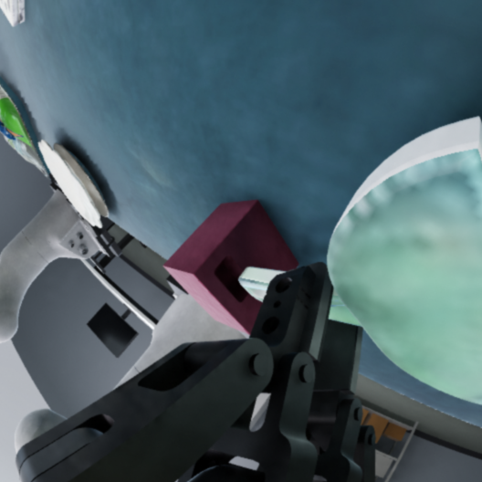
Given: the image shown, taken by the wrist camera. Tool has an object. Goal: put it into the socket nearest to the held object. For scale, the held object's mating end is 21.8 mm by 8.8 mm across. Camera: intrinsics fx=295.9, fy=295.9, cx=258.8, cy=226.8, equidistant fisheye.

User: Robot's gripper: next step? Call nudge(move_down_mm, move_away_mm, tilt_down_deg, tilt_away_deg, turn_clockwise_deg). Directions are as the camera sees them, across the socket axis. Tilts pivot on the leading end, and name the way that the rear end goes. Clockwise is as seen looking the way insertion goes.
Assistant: nudge(-0.5, -6.5, 0, 6, 3)
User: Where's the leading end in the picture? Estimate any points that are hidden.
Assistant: (249, 283)
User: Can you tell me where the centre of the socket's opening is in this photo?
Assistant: (234, 279)
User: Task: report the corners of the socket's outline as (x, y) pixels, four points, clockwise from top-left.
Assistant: (228, 253), (254, 285), (240, 304), (212, 272)
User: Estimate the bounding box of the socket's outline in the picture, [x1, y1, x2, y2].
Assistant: [212, 253, 254, 304]
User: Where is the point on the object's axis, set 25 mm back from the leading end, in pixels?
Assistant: (278, 290)
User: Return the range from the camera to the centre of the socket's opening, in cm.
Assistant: 16.1 cm
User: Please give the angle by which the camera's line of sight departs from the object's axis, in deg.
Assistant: 35
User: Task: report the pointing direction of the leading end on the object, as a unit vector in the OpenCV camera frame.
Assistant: [-0.59, 0.03, 0.81]
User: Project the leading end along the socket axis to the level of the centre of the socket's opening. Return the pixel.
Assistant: (243, 282)
